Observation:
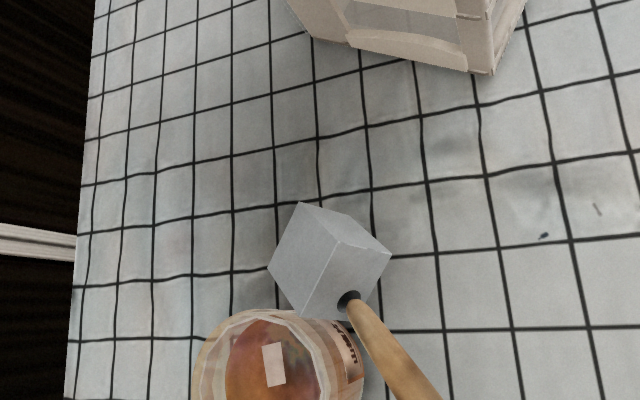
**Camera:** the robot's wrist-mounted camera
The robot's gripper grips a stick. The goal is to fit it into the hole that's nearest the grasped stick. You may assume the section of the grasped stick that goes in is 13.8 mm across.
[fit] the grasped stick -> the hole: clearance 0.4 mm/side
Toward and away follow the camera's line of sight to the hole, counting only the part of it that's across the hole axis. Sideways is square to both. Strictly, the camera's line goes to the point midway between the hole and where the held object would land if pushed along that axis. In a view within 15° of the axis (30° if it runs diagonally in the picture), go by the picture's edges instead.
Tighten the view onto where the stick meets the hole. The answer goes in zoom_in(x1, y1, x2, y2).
zoom_in(310, 250, 440, 380)
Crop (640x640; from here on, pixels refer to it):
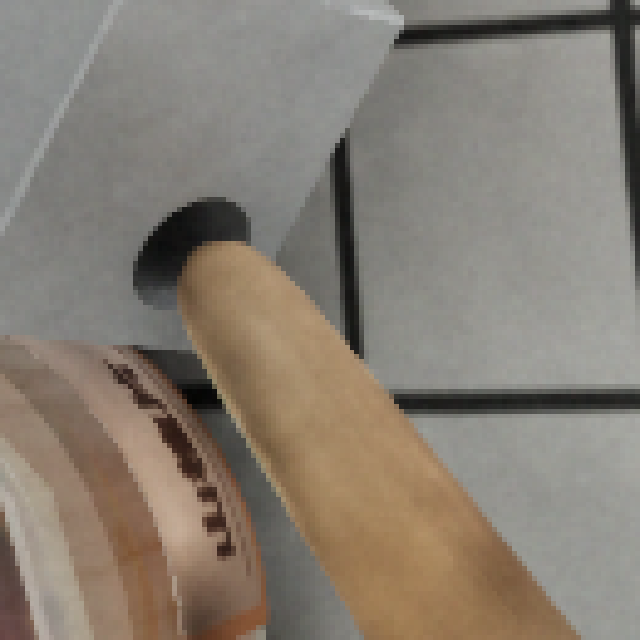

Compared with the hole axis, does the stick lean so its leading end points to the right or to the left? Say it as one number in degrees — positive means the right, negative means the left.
3

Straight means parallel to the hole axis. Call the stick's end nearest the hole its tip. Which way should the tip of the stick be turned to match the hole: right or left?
Left

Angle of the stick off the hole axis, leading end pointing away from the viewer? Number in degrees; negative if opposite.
11

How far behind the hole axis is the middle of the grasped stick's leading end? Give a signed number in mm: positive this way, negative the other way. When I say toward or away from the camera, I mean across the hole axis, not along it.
-1
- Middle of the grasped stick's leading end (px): [209, 266]
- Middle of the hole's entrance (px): [192, 254]
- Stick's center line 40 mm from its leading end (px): [382, 512]
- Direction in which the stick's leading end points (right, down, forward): [-0.32, -0.34, 0.88]
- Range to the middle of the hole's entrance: 23.6 cm
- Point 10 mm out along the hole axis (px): [241, 313]
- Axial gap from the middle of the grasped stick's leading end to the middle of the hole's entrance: 3 mm
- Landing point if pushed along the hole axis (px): [194, 248]
